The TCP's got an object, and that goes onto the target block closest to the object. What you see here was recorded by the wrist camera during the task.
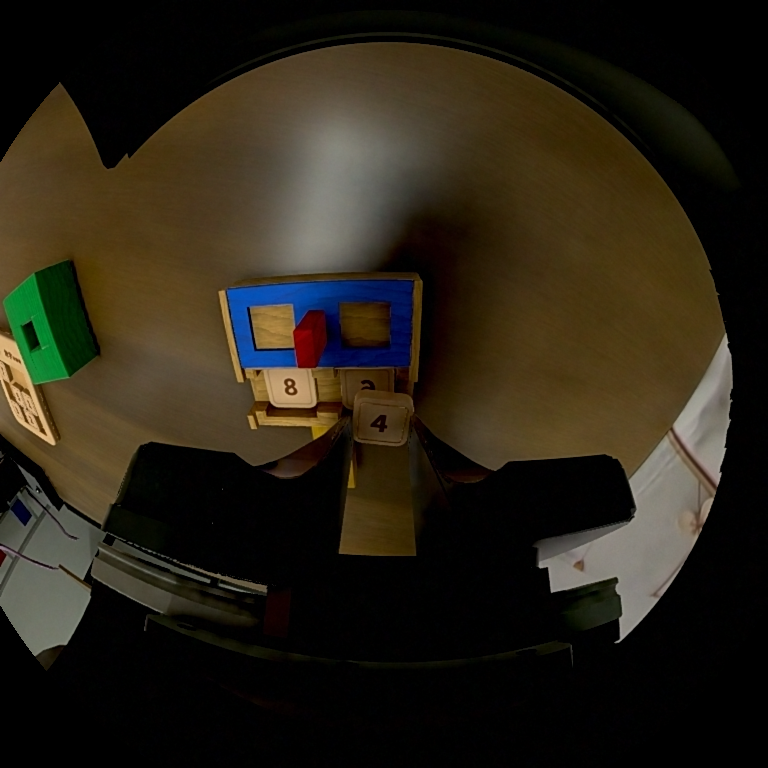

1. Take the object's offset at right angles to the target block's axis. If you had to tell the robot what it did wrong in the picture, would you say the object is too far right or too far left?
I'd say it's too far right.

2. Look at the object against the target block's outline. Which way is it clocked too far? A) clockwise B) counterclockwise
A

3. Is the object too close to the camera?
No.
